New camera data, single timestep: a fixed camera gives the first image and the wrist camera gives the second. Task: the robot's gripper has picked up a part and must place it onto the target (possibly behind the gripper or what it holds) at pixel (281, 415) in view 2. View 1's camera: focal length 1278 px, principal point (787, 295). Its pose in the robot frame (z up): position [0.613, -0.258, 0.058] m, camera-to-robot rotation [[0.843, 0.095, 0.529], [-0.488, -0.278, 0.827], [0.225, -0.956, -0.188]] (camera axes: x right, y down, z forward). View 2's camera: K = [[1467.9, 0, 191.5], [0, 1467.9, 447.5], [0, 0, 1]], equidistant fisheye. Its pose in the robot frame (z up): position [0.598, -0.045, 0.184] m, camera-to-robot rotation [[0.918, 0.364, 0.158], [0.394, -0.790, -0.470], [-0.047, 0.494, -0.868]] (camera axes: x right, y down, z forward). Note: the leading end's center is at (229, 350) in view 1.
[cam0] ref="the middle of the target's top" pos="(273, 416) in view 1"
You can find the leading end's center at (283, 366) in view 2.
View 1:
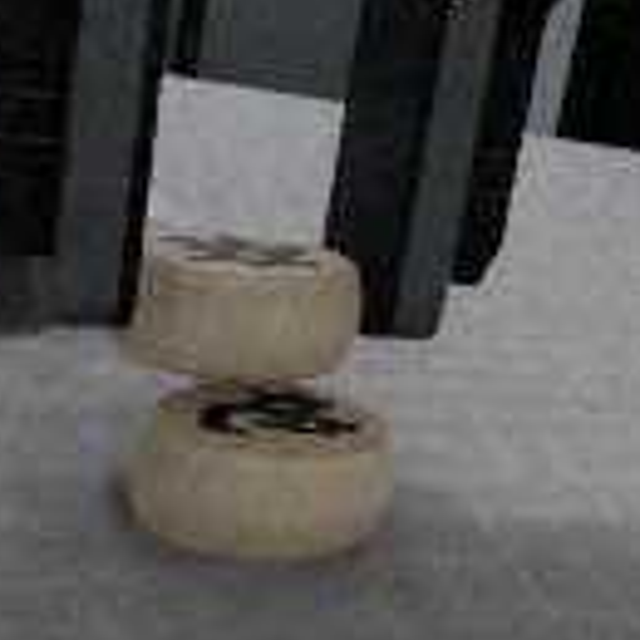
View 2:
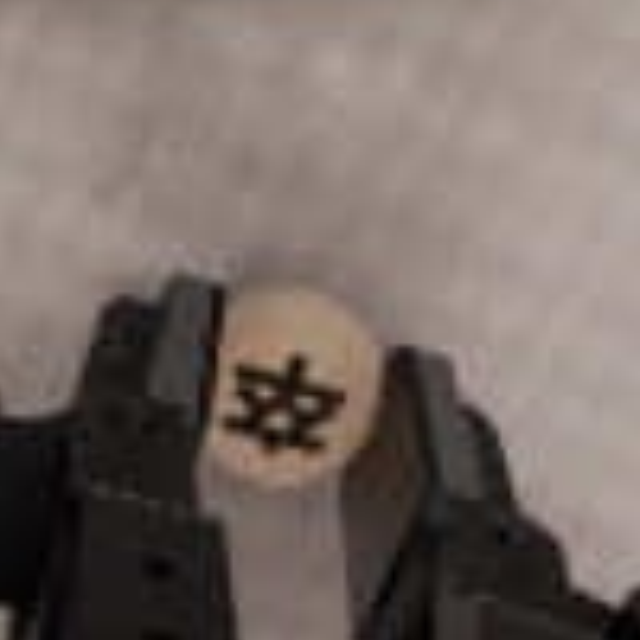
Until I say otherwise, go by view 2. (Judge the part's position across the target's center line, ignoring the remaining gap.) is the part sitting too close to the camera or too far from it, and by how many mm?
too close to the camera, 9.2 mm

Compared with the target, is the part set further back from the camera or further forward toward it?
Further forward
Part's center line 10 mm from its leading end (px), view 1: (242, 258)
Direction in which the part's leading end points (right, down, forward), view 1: [-0.21, 0.96, 0.18]
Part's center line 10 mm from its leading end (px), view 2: (283, 401)
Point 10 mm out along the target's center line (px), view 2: (281, 452)
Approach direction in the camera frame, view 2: [0.05, -0.49, 0.87]
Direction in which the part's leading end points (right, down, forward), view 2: [0.05, -0.48, 0.88]
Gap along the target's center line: 3.9 mm
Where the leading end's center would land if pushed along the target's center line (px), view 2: (282, 353)
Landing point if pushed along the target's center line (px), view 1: (224, 385)
